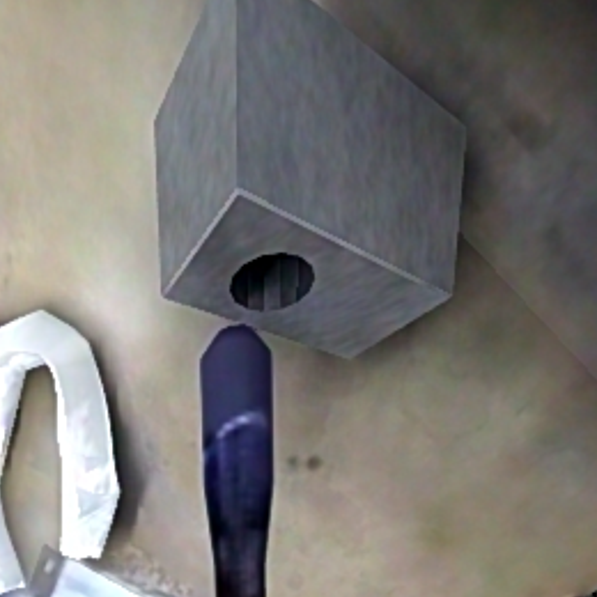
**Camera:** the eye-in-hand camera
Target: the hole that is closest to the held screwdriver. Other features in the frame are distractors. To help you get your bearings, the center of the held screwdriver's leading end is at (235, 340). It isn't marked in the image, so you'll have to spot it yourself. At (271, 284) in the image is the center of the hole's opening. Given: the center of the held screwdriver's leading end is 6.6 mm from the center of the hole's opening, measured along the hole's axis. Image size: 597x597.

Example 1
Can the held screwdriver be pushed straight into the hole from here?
No. Swing the held screwdriver's tail end 4° away from the camera, pivoting on its leading end. Move the held screwdriver 7.3 mm right and 4.4 mm towards the camera. Then push it straight in.
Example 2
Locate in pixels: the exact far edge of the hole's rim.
(270, 311)
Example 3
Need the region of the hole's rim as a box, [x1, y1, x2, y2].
[230, 253, 314, 311]
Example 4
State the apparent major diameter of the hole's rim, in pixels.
86 px
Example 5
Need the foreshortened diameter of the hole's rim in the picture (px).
56 px
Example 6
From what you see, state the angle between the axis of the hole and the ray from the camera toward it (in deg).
60°
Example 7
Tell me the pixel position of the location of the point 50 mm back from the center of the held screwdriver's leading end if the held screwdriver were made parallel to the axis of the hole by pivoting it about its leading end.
(238, 585)
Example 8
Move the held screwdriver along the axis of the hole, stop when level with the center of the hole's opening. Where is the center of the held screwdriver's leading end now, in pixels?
(235, 303)
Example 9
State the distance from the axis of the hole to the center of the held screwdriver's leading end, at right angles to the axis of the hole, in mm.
8.5 mm
